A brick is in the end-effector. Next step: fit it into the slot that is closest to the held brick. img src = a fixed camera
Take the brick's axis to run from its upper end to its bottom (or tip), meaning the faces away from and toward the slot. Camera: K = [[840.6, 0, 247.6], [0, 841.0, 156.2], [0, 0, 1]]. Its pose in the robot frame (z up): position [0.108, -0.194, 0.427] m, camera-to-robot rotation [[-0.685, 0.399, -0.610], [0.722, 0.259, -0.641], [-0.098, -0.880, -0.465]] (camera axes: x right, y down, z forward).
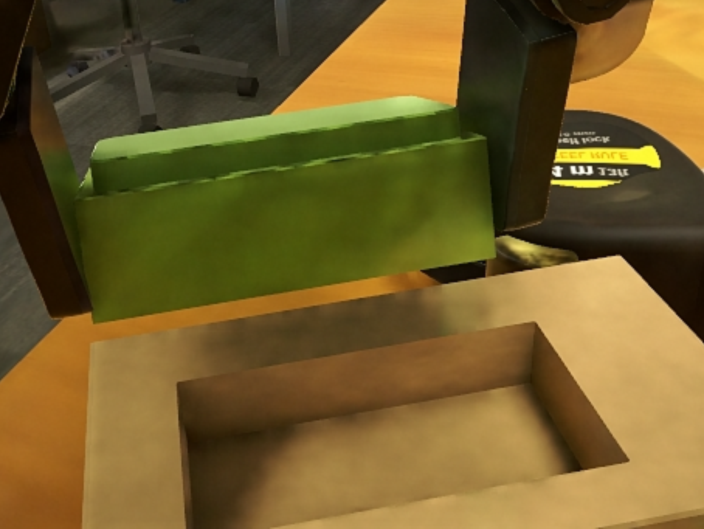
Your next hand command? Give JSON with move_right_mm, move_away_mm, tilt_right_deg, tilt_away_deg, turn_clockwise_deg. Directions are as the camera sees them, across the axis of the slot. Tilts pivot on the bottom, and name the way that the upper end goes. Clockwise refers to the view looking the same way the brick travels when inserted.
{"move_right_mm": 14.5, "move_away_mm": -20.7, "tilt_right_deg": 3, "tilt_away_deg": -18, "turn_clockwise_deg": 1}
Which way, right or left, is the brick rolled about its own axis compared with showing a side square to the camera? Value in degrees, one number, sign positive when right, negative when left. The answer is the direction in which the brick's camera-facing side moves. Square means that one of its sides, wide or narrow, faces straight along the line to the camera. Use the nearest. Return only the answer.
7
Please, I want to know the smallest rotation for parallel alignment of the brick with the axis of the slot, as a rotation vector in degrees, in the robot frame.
[-14, 12, 0]
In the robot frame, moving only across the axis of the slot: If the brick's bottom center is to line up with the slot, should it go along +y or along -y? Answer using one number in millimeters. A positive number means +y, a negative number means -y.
24.5
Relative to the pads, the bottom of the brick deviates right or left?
left
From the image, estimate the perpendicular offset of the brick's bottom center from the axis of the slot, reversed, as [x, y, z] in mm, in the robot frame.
[6.1, 24.5, 0.0]
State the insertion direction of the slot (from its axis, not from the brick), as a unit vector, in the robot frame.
[0.00, 0.00, -1.00]
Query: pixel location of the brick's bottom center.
[284, 263]
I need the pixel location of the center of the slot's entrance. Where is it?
[383, 418]
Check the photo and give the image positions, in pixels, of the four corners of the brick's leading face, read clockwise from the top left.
[103, 267], [431, 214], [498, 257], [93, 325]
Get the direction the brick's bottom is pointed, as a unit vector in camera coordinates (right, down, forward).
[0.13, 0.98, 0.16]
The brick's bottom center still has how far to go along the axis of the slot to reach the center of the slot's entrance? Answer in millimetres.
16.2 mm
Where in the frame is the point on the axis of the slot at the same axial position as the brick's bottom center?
[380, 338]
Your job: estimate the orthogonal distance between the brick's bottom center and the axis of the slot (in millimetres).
25.2
